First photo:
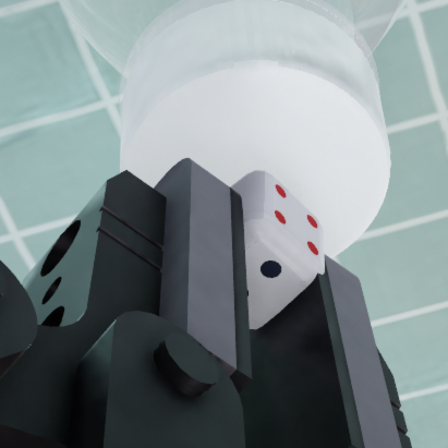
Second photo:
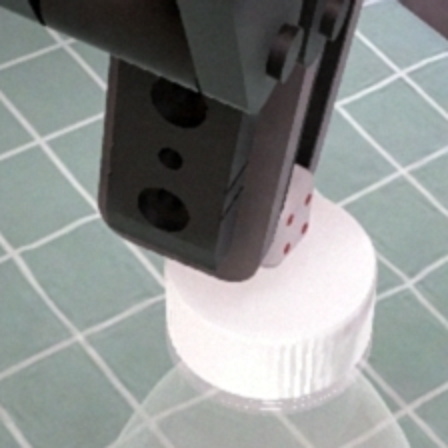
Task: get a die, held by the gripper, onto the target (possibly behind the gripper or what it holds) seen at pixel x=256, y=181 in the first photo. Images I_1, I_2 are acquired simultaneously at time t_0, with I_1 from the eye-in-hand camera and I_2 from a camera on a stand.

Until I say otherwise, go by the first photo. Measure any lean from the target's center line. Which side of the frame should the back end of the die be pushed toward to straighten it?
Right
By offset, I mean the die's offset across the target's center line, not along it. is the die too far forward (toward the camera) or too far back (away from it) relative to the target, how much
too far back, 2.3 mm
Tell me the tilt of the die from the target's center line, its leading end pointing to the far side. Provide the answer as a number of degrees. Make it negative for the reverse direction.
5
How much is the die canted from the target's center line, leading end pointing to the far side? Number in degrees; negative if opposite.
5
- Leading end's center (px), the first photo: x=257, y=219
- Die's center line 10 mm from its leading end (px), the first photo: x=254, y=273
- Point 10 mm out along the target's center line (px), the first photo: x=261, y=237
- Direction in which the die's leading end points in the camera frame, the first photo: [0.03, -0.53, 0.85]
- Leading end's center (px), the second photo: x=257, y=239
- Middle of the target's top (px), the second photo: x=272, y=256
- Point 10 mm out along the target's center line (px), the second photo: x=274, y=205
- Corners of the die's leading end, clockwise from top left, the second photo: x=242, y=202, x=311, y=233, x=273, y=278, x=200, y=246
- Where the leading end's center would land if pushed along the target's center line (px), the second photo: x=256, y=258
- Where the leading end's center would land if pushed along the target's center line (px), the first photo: x=255, y=198
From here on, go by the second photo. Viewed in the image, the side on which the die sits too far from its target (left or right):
Left
